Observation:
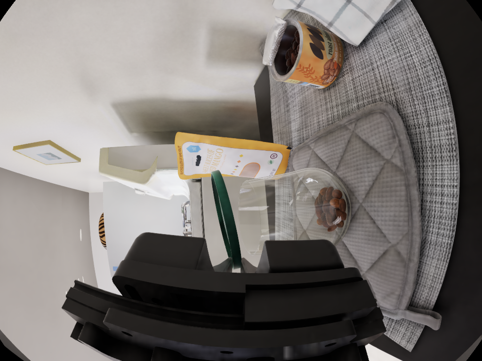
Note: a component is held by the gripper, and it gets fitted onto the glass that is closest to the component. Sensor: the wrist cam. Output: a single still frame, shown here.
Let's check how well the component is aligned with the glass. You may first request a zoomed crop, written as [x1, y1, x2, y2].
[140, 150, 300, 310]
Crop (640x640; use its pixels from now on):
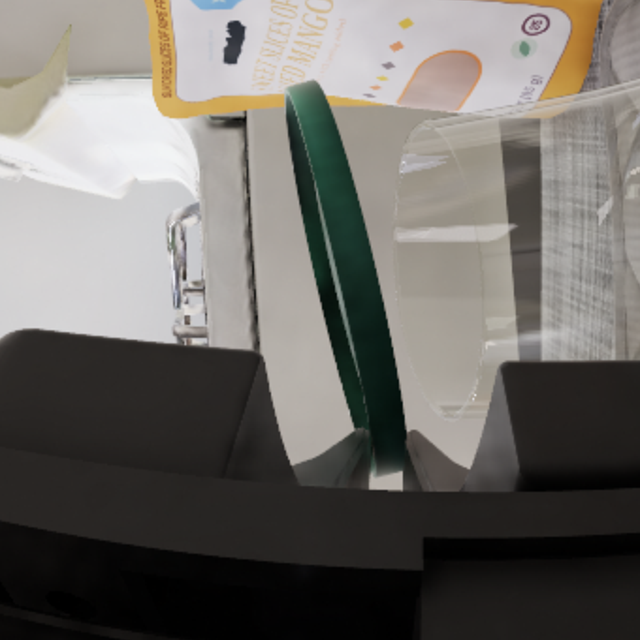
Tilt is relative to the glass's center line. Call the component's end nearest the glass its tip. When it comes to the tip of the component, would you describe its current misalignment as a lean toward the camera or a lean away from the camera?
Toward
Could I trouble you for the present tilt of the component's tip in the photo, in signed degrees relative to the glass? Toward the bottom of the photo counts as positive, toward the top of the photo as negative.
-8°
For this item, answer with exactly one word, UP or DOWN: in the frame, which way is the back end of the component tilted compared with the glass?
DOWN
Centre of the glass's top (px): (429, 271)
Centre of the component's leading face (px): (352, 276)
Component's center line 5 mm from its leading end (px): (331, 280)
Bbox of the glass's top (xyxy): [391, 119, 483, 421]
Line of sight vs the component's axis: 85°
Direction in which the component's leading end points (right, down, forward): [0.96, -0.19, 0.19]
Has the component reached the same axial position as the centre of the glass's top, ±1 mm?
No
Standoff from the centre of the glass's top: 18.1 mm
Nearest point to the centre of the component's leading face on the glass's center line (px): (352, 277)
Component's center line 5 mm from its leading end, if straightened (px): (330, 277)
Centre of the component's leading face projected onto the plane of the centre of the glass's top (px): (430, 269)
